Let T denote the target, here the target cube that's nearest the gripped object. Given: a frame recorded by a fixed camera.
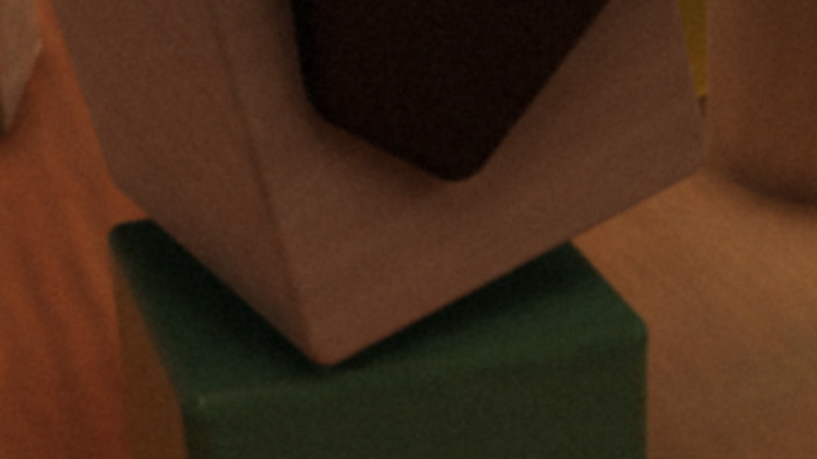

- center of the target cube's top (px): (359, 266)
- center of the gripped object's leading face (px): (397, 183)
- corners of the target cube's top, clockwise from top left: (100, 217), (502, 153), (659, 322), (181, 406)
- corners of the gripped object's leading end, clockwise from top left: (115, 197), (461, 28), (713, 167), (317, 377)
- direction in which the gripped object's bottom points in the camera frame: [0.25, 0.83, 0.50]
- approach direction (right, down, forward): [0.08, 0.91, 0.40]
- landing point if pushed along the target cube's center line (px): (400, 236)

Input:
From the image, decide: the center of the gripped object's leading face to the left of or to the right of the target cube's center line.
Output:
right

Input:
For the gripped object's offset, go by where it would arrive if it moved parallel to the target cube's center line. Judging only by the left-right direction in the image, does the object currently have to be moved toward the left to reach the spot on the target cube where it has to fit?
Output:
Yes

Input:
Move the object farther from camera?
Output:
No

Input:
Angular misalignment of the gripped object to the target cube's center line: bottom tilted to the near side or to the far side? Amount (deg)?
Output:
7.5° to the far side

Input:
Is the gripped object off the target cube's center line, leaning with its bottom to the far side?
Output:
yes

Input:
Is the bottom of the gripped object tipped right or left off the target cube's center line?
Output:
right

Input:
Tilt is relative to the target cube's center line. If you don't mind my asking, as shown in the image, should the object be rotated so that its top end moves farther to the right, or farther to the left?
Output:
Its top end should move 10.0° farther to the right.

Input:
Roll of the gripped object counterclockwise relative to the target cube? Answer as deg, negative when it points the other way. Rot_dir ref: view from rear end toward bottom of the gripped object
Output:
13.5

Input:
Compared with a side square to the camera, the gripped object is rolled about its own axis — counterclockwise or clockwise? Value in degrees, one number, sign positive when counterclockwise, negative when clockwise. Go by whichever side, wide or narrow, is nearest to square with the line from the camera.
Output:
23.9
